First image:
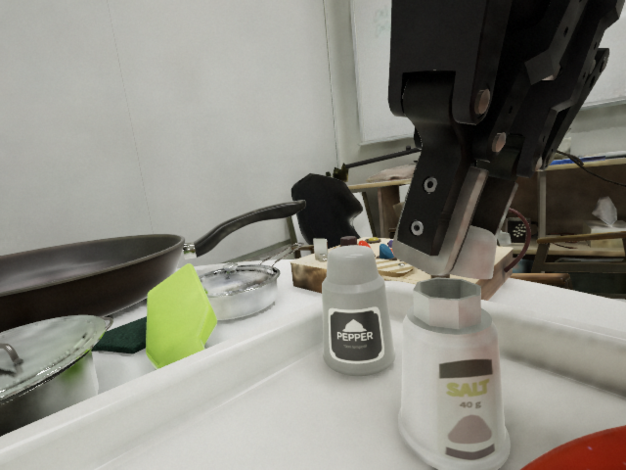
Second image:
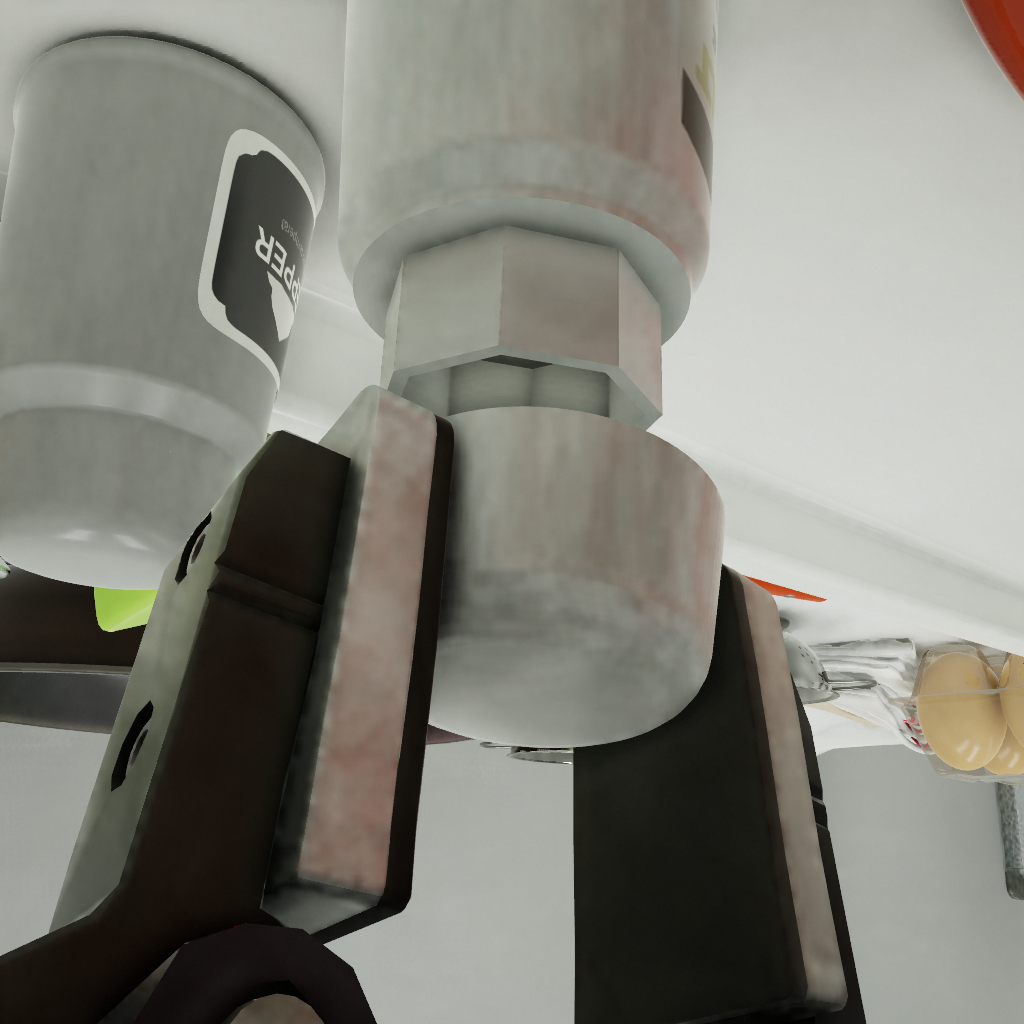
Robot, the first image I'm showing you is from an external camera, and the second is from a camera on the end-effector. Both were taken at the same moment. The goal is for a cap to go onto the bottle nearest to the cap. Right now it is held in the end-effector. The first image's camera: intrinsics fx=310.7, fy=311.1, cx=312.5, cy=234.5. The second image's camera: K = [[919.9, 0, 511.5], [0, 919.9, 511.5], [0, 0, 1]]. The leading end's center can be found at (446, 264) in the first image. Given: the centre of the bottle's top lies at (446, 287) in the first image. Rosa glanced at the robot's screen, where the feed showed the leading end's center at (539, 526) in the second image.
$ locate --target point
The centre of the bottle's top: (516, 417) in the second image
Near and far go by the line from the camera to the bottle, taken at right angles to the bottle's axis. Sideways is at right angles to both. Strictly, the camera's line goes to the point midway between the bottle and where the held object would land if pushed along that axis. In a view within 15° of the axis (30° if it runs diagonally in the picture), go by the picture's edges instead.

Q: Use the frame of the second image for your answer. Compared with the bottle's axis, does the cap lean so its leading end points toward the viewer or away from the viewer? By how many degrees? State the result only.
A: 15° away
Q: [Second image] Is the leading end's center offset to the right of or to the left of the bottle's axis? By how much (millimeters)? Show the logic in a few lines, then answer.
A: Leading end at (539, 526), bottle at (516, 417)
Gap along the axis ≈ 10.5 mm
Pushed straight on, it lands at (543, 418)
Its miss has a component of 26.3 px to the right
Scale that way ≈ 10.82 px/mm
Offset = 26.3 / 10.82 = 2.4 mm
Final answer: 2.4 mm right
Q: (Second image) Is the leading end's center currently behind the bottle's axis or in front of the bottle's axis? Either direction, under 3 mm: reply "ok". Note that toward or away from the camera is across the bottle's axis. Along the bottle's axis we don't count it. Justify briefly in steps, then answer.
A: The second image: leading end at (539, 526), bottle at (516, 417)
The first image: leading end at (446, 264), bottle at (446, 287)
Let g be the gap along the axis, d the offset away from the second image's camera, and s the offset to the right in the second image
s ≈ 2.4 mm
In the second image it looks 9.6 mm out along the axis: 0.91 g + 0.42 d - 0.01 s = 9.6
In the first image it looks 0.3 mm across the axis (right is positive): -0.98 d + 0.18 s = 0.3
Solving: g = 10.5 mm, d = 0.1 mm
Final answer: ok
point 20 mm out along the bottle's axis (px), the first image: (445, 239)
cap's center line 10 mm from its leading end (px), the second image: (531, 627)
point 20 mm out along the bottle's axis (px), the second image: (508, 630)
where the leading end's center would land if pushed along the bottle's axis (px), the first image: (447, 290)
